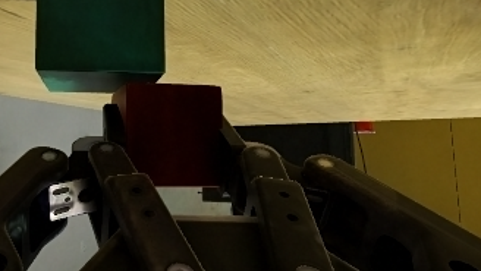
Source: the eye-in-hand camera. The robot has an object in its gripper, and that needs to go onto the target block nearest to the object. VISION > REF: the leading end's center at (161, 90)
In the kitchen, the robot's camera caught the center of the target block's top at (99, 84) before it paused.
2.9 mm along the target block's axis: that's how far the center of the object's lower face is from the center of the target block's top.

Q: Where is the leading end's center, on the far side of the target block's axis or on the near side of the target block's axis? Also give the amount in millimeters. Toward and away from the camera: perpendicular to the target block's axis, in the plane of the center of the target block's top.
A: Hard to tell from this view: probably between 7.0 mm to the near side and 7.0 mm to the far side. I'd look again from closer, or from another side.
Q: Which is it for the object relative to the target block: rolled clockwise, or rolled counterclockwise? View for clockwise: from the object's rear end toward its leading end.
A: clockwise
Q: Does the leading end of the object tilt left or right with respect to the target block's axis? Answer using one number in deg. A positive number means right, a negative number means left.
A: 0
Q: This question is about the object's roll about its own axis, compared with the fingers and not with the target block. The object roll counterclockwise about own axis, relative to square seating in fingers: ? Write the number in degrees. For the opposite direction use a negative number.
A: -6
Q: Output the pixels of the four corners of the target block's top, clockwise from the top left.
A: (34, 71), (166, 73), (147, 94), (48, 92)
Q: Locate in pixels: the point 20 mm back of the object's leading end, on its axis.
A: (161, 136)
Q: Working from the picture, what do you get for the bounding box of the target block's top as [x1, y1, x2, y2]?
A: [34, 71, 166, 94]
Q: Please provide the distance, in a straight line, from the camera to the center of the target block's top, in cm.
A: 17.1 cm
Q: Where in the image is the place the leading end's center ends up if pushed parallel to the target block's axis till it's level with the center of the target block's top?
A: (161, 83)
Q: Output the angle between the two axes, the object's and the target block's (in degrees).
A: 1
